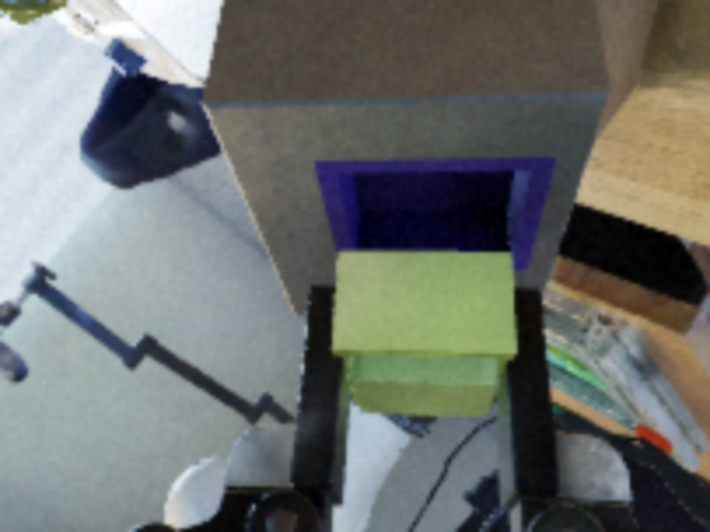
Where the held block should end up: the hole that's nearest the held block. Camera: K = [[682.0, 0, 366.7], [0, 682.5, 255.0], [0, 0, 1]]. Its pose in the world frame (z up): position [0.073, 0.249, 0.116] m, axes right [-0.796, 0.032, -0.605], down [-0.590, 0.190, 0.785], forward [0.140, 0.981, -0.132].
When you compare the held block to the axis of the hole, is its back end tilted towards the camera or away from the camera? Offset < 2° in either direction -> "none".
away
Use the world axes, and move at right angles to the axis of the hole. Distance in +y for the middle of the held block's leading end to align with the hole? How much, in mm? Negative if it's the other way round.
-2
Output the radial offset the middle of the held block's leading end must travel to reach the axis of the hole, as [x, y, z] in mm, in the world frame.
[-1.1, -1.9, -1.5]
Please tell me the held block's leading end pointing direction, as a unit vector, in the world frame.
[0.56, 0.24, -0.79]
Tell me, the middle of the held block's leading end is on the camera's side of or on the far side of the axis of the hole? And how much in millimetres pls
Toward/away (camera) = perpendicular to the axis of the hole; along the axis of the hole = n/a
2 mm to the far side
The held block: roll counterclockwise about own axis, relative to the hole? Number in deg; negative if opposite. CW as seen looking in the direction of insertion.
-1
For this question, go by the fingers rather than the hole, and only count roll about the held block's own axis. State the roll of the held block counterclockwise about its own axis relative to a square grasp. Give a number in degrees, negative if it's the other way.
+1
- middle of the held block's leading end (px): (424, 284)
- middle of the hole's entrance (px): (432, 222)
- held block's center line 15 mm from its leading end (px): (423, 355)
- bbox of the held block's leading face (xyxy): [337, 250, 511, 312]
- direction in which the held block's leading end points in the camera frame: [0.04, -0.91, 0.42]
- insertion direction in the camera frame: [0.04, -0.88, 0.48]
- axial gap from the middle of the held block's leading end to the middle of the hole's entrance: 14 mm
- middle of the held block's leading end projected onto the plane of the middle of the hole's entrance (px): (424, 226)
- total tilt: 4°
